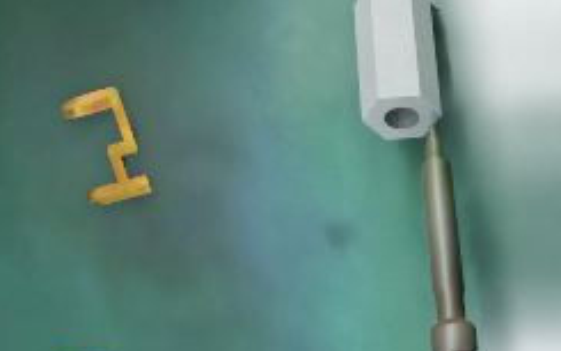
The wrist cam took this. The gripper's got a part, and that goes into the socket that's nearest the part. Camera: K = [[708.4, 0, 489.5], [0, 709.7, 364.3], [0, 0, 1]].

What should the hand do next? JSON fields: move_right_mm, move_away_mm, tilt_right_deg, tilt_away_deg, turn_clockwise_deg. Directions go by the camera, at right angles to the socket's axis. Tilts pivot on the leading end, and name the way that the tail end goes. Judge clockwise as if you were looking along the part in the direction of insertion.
{"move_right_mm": -7.7, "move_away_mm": 0.1, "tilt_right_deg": 0, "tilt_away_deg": -5, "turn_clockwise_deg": 0}
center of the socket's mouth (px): (401, 118)
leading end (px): (431, 124)
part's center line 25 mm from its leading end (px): (440, 213)
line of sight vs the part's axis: 60°
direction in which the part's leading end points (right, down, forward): [-0.11, -0.98, 0.19]
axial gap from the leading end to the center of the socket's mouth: 3 mm
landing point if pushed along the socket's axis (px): (430, 116)
